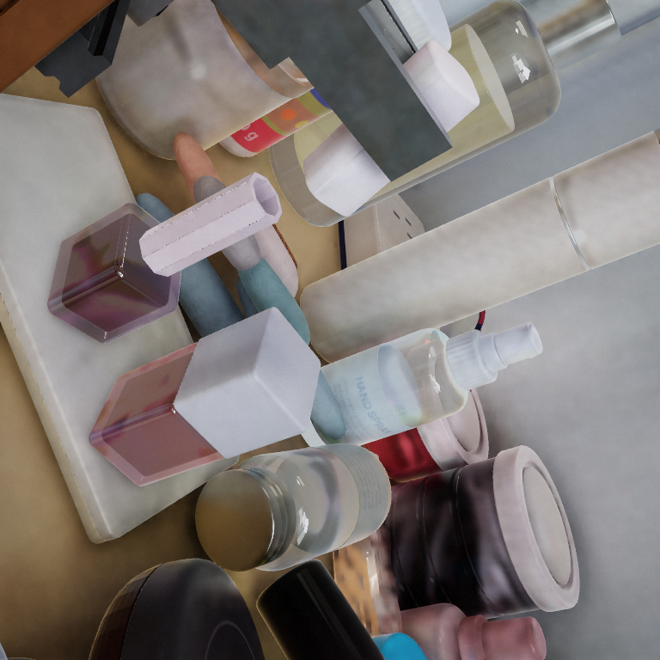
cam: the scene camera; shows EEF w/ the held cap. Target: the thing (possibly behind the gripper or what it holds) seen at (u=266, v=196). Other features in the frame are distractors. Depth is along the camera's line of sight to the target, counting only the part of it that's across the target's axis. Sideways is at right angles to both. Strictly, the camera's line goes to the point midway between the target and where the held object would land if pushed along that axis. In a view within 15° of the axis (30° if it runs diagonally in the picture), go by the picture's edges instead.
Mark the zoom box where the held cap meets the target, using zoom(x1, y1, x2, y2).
zoom(200, 30, 510, 340)
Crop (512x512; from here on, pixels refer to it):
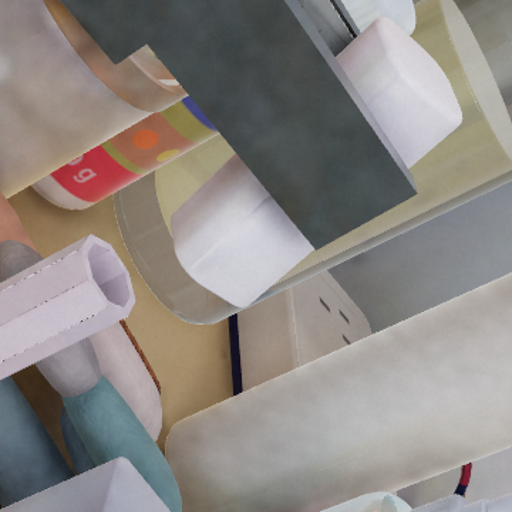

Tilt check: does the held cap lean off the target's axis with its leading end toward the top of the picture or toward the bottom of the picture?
Down

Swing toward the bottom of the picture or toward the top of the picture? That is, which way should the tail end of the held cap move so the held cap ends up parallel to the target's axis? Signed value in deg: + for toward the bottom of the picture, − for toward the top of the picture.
14

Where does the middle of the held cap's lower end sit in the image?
(209, 260)

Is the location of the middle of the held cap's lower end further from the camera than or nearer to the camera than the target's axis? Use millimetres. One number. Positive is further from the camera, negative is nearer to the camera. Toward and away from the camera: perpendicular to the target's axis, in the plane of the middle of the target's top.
0.7

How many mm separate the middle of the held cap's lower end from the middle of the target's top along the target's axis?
16.3 mm

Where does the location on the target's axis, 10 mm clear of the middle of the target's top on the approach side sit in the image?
(159, 248)

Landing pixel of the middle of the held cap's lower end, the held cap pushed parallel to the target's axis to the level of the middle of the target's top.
(125, 303)

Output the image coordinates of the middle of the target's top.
(109, 275)

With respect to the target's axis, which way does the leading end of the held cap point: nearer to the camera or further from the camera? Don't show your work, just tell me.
Further

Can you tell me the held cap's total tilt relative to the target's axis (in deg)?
14°
